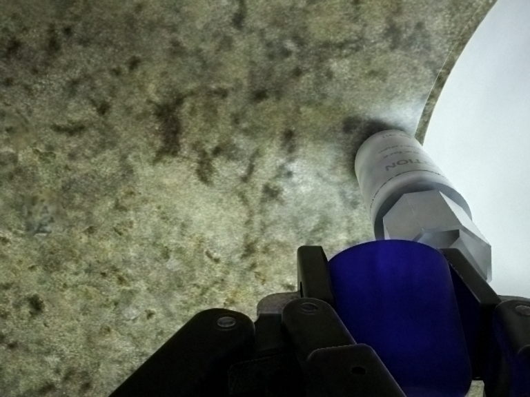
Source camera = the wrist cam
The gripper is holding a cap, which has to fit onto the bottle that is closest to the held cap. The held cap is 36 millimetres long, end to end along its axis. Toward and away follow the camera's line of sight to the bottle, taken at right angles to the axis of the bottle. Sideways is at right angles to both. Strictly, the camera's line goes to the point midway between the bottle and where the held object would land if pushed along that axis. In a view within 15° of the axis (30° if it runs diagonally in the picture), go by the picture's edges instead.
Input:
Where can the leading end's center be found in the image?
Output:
(383, 277)

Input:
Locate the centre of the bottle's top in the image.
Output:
(444, 269)

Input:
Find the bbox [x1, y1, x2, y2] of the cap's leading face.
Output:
[320, 239, 449, 308]

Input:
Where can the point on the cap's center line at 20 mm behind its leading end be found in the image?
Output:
(392, 342)

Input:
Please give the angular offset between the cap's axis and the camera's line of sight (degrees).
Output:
58.0

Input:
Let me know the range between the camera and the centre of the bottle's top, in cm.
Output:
18.1 cm

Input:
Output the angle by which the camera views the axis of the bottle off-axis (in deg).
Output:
30.4

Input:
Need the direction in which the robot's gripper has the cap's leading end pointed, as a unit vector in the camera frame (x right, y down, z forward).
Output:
[0.02, -0.76, 0.65]

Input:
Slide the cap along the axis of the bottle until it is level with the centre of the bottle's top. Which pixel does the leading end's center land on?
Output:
(376, 254)

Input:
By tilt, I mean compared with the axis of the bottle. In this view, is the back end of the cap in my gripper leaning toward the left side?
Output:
Yes

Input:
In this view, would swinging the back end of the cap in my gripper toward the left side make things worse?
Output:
Yes

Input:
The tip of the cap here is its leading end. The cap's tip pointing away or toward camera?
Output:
toward

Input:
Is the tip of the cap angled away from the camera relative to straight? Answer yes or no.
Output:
no

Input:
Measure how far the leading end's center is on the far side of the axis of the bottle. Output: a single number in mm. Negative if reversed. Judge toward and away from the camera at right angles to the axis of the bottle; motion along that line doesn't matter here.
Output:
-13.2

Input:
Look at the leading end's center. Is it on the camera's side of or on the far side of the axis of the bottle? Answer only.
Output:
camera's side
